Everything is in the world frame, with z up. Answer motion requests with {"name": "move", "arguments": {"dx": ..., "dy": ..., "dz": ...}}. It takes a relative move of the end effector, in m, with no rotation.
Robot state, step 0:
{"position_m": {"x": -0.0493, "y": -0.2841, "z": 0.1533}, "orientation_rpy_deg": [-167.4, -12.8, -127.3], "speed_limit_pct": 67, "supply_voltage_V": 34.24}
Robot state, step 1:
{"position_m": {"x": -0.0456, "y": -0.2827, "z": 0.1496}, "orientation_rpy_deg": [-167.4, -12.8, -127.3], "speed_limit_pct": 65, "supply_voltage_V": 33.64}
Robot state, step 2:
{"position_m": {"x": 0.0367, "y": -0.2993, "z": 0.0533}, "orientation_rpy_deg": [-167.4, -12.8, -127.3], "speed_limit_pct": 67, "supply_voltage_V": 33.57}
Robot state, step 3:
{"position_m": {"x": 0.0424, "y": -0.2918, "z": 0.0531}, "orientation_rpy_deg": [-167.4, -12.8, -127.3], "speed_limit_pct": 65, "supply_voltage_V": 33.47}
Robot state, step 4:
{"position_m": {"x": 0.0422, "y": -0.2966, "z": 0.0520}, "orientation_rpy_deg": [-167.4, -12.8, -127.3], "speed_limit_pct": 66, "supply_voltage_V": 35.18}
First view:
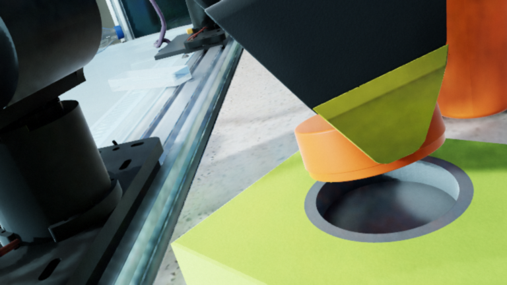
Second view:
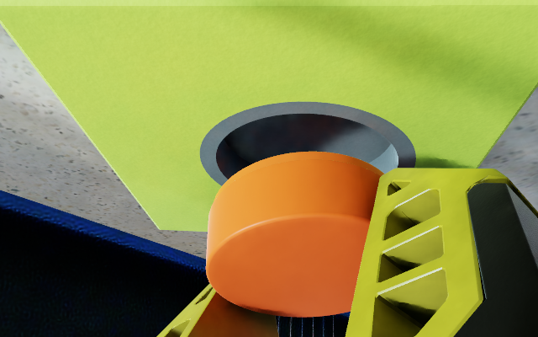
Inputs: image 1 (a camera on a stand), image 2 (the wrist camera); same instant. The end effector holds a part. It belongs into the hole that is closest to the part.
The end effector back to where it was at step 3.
{"name": "move", "arguments": {"dx": 0.0002, "dy": 0.0048, "dz": 0.0011}}
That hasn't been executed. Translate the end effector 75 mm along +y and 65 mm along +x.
{"name": "move", "arguments": {"dx": 0.0650, "dy": 0.0750, "dz": 0.0000}}
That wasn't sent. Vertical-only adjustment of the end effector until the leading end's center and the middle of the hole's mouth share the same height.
{"name": "move", "arguments": {"dx": 0.0000, "dy": 0.0000, "dz": -0.0156}}
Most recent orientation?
[-167.4, -12.8, -127.3]
